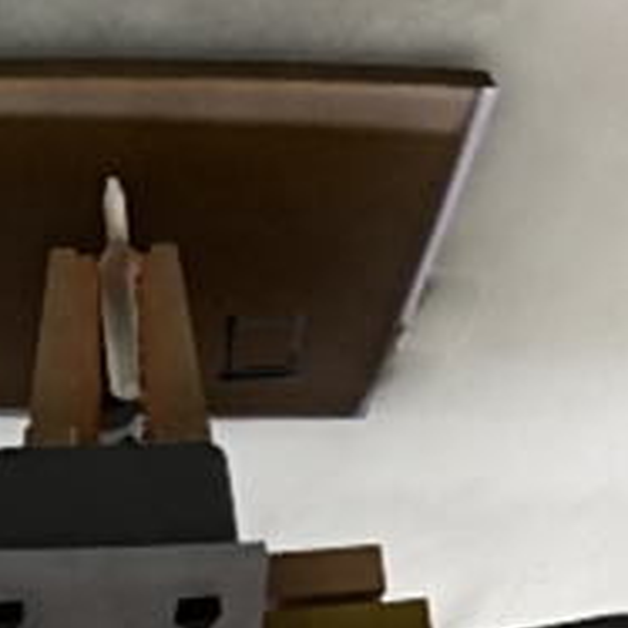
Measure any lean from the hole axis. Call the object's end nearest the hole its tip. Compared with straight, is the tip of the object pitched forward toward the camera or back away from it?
The tip is pitched back away from the camera.
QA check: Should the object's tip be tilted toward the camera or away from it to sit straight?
The tip should be tilted 5° toward the camera.
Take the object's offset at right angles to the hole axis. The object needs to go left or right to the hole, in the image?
Left
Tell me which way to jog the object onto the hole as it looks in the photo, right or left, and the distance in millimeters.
Left, 6 millimeters
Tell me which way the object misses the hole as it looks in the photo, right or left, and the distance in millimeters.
Right, 6 millimeters
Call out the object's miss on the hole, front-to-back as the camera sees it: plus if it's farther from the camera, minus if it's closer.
-6 mm
